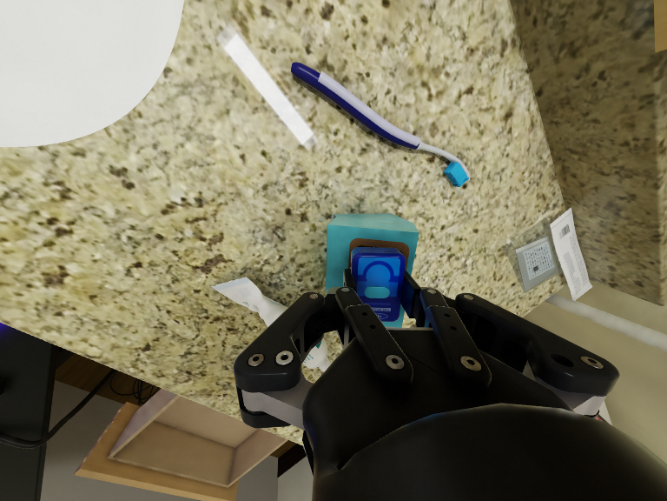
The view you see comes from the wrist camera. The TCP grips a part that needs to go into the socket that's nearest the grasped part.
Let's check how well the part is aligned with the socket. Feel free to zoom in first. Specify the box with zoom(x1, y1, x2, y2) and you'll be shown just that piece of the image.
zoom(300, 210, 420, 330)
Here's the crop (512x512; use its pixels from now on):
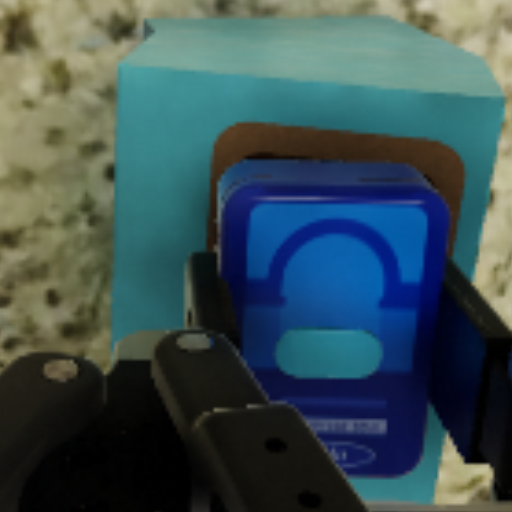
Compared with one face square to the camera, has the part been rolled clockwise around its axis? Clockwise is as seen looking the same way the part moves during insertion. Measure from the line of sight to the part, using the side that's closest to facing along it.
Yes
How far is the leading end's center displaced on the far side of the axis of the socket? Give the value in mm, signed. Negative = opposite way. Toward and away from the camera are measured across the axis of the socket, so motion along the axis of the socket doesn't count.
-3
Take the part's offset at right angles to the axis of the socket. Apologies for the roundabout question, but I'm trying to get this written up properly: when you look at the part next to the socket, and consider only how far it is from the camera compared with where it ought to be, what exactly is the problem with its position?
It's too close to the camera
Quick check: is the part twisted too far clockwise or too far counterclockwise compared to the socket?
counterclockwise
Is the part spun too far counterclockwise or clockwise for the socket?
Counterclockwise
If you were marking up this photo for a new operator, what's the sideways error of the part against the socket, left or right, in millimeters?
Left, 1 mm
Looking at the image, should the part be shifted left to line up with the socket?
No
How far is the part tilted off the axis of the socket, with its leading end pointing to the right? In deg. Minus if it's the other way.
-11.1
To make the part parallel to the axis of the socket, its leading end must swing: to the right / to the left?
Right
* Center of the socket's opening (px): x=320, y=293
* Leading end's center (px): x=312, y=297
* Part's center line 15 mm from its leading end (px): x=325, y=333
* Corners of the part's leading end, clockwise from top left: x=219, y=157, x=426, y=161, x=397, y=426, x=209, y=420
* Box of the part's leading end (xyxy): [209, 157, 426, 426]
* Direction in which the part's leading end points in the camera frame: [0.04, -0.29, 0.96]
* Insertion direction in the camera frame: [0.23, -0.33, 0.91]
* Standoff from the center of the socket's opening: 7 mm
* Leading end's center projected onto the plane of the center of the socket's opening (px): x=314, y=281
